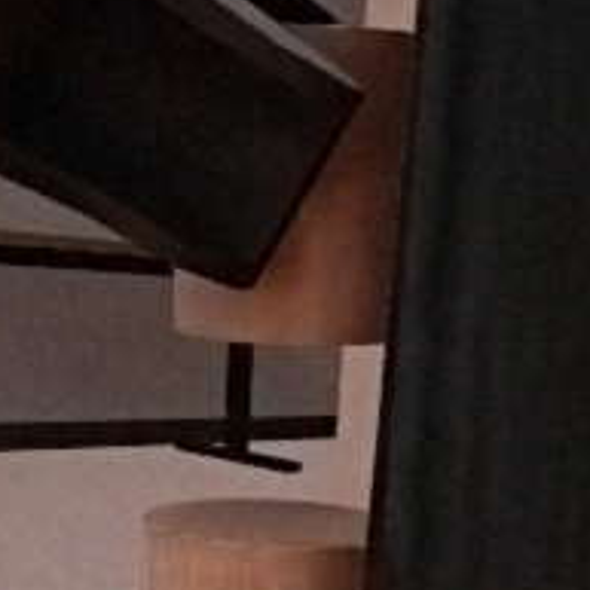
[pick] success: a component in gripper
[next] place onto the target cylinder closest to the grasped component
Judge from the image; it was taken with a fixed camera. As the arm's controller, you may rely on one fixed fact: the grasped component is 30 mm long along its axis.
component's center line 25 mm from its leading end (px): (308, 88)
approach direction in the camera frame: [-0.07, 0.98, 0.16]
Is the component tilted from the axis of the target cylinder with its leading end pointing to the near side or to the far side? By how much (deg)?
far side, 5°
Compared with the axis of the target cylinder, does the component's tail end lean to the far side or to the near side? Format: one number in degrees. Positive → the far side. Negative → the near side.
-5
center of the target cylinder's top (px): (278, 520)
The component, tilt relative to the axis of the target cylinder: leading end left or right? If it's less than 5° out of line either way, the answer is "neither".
neither
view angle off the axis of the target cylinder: 80°
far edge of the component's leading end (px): (307, 313)
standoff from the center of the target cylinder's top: 20.8 mm
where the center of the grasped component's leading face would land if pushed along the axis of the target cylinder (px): (297, 515)
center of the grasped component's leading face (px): (307, 328)
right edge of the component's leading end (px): (437, 330)
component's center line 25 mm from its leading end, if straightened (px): (320, 91)
